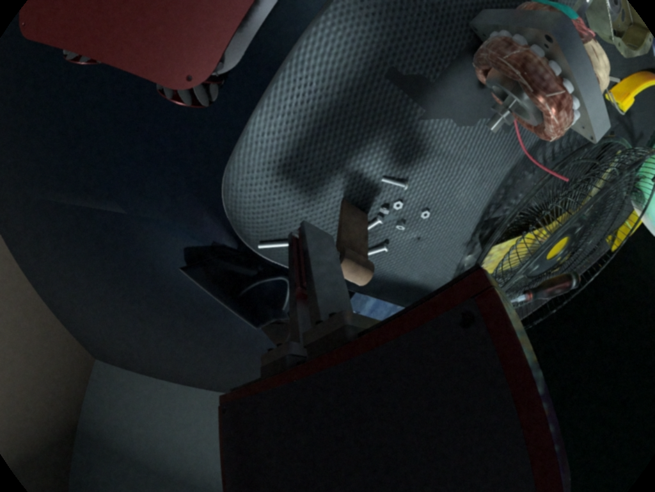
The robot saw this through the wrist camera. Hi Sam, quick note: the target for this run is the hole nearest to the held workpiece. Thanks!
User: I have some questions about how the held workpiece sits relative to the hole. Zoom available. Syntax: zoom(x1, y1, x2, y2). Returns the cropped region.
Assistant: zoom(300, 210, 400, 310)
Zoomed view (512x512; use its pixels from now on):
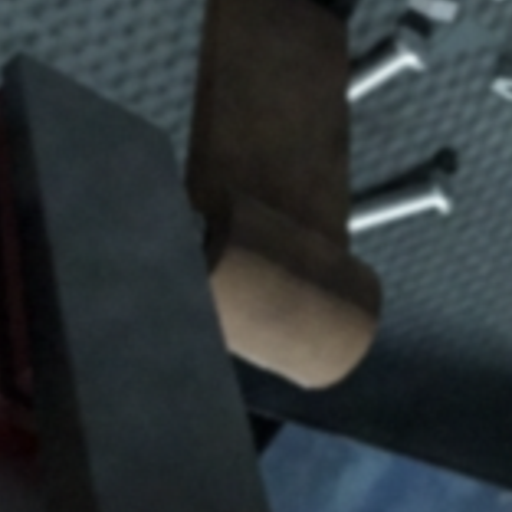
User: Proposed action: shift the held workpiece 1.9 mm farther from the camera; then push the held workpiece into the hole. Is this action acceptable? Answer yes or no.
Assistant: No. Tilt the held workpiece's rear end 3 degrees down in the image and 4 degrees farther from the camera, pivoting on its leading end. Then make that move, and guide it straight in.
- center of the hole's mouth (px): [185, 246]
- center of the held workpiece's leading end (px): [190, 243]
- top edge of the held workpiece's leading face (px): [206, 216]
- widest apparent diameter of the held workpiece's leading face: 62 px
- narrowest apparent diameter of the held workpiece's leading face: 34 px
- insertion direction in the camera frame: [0.79, 0.42, 0.45]
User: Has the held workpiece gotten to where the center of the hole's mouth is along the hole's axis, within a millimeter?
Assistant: yes
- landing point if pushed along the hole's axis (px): [194, 245]
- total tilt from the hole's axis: 5 degrees
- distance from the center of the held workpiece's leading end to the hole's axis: 2.0 mm
